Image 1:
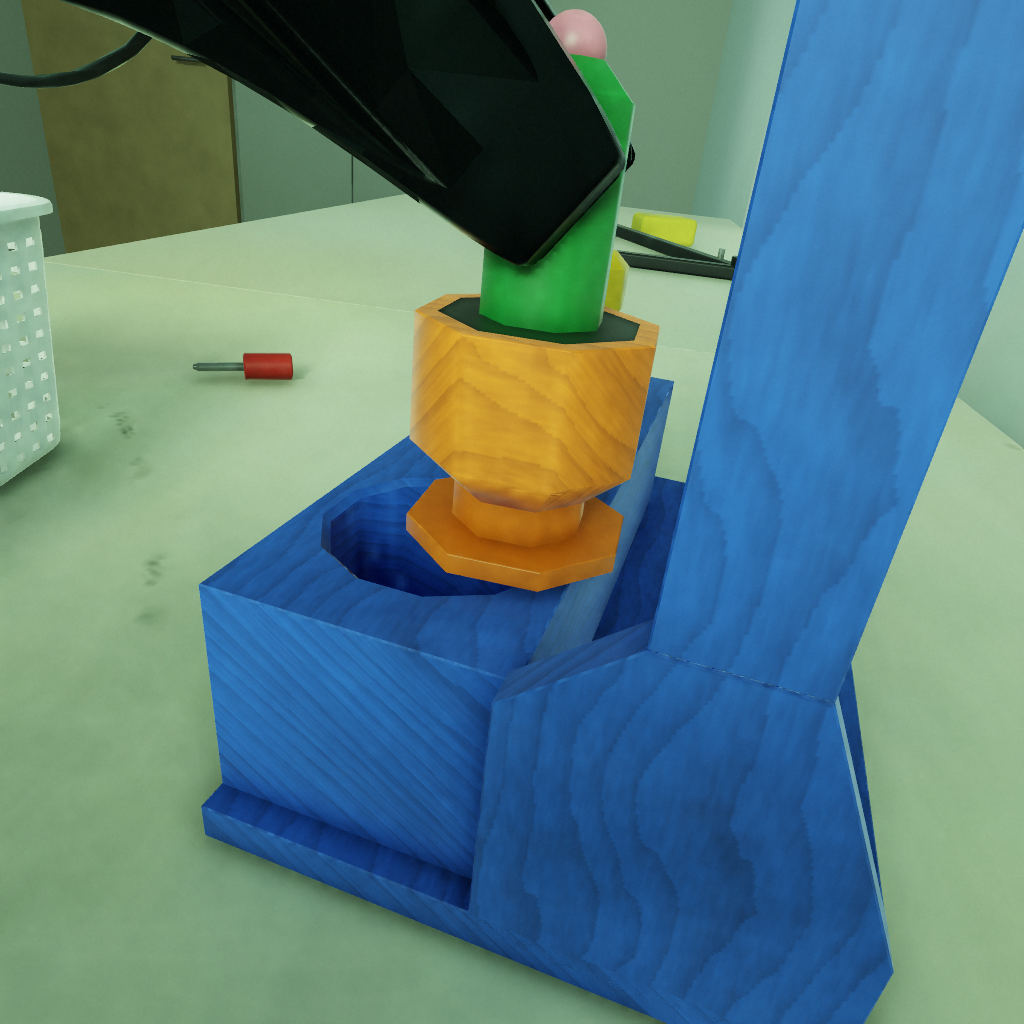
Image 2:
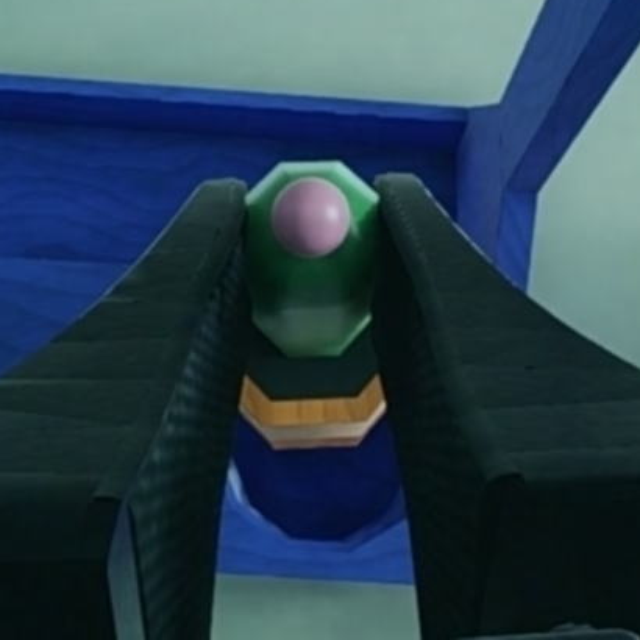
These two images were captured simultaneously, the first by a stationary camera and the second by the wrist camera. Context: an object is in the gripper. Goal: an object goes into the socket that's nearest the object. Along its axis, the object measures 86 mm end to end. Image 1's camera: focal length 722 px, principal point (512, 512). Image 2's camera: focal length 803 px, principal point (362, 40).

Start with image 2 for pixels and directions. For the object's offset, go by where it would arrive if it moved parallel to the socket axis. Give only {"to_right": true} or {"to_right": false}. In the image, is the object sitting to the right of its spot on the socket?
{"to_right": false}
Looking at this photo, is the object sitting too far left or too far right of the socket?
It's sitting too far left.
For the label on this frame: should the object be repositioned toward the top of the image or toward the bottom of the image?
Bottom
